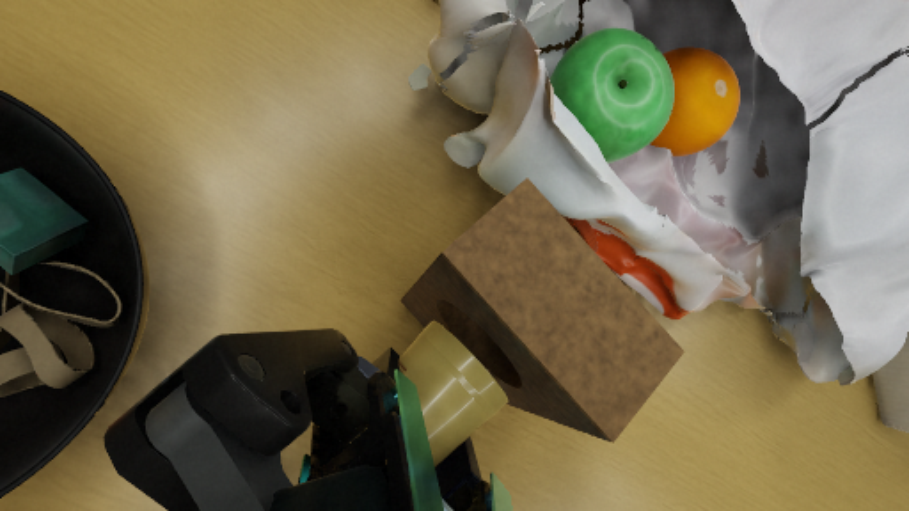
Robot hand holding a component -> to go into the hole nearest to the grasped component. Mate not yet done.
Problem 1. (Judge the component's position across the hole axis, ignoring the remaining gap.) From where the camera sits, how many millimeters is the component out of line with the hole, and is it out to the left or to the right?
3 mm, to the right
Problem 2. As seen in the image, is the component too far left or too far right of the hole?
Too far right
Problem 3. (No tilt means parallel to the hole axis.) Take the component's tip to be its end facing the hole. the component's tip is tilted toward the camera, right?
yes
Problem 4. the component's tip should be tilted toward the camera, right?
no
